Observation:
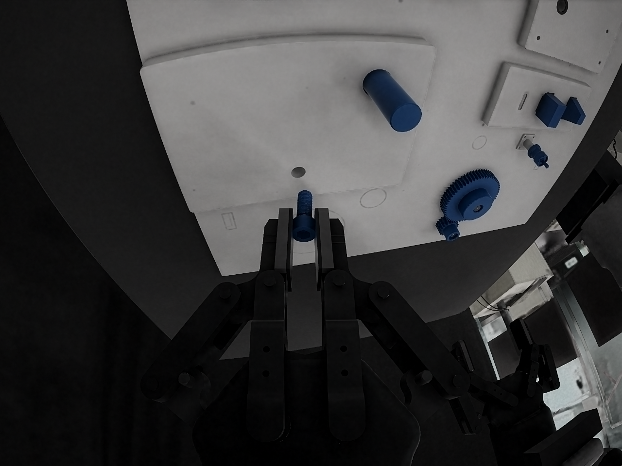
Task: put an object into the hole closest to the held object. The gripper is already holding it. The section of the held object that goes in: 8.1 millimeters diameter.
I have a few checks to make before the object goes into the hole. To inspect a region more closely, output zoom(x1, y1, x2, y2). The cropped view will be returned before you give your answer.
zoom(250, 130, 360, 240)
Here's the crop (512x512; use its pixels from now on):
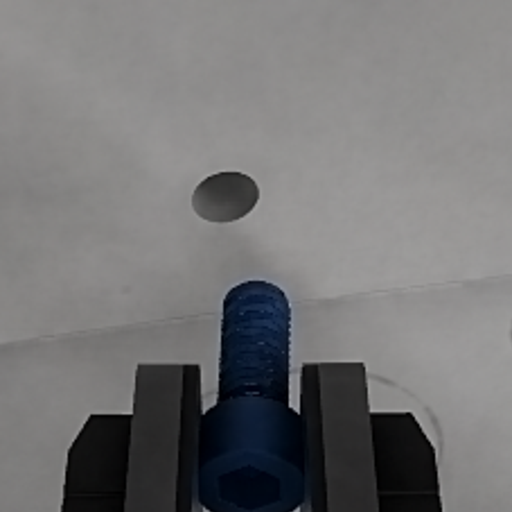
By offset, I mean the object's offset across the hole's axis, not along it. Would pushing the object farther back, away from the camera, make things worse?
No
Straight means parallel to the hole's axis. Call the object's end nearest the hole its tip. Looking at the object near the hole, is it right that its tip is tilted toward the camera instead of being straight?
No
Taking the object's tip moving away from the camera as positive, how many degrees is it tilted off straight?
3.6°
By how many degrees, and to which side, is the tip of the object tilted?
11.4° to the right
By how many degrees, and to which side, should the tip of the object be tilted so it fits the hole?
11.4° to the left
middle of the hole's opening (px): (225, 198)
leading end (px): (256, 305)
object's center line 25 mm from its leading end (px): (250, 466)
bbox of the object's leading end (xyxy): [222, 280, 290, 328]
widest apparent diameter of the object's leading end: 68 px
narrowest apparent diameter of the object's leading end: 48 px
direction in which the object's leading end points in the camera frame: [0.01, -0.78, 0.62]
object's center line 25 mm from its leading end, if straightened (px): (297, 467)
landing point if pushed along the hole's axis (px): (223, 174)
